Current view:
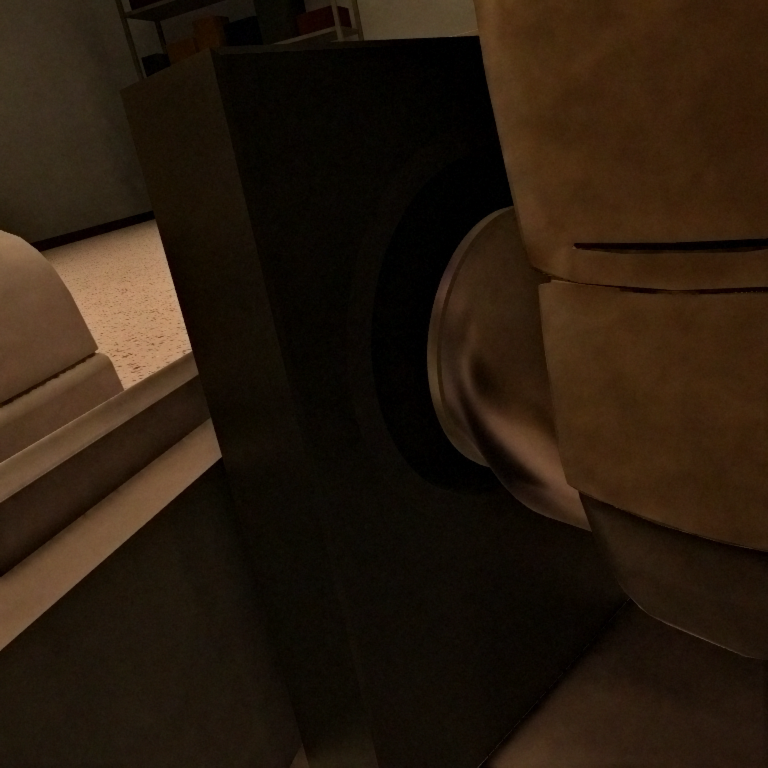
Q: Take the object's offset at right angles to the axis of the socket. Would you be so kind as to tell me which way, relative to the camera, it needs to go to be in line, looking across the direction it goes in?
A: Toward the camera

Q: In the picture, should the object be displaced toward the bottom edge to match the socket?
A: No

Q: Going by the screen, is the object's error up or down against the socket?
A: The error is down on the screen.

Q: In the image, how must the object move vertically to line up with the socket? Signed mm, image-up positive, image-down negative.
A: +1.7 mm
